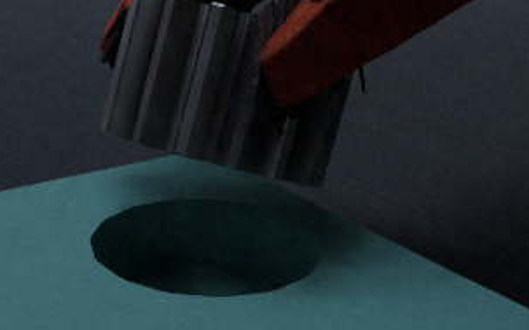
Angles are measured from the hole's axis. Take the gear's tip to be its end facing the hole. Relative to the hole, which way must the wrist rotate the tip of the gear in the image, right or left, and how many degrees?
Right, 12 degrees
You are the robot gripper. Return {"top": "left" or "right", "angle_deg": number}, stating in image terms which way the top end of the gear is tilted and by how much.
{"top": "right", "angle_deg": 12}
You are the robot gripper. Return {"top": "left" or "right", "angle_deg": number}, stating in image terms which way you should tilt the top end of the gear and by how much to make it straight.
{"top": "left", "angle_deg": 12}
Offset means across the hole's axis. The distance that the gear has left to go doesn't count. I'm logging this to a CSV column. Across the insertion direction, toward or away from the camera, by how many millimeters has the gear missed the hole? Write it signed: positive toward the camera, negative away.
-6.2
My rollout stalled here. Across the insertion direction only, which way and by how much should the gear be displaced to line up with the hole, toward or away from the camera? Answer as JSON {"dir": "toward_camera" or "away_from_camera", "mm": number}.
{"dir": "toward_camera", "mm": 6.2}
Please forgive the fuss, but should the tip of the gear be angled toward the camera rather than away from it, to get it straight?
No
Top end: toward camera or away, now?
away
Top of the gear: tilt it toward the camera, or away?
Toward
